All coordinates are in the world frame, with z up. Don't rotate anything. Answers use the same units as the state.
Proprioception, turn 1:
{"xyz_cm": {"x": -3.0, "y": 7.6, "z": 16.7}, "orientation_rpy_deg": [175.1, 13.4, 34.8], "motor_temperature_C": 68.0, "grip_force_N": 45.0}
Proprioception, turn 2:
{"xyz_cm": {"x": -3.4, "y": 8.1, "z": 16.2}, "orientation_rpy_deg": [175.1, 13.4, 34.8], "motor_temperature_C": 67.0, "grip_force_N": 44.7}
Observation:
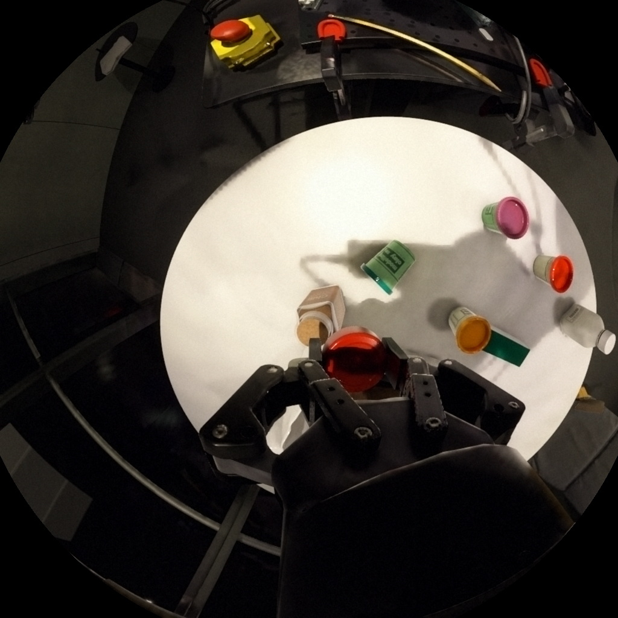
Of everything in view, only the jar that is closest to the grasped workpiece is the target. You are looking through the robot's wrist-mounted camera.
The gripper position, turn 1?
{"x": -3.0, "y": 7.6, "z": 16.7}

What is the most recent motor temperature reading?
67.0 C

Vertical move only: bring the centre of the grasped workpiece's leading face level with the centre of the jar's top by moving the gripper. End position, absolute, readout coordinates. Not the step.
{"x": -3.4, "y": 8.1, "z": 9.8}
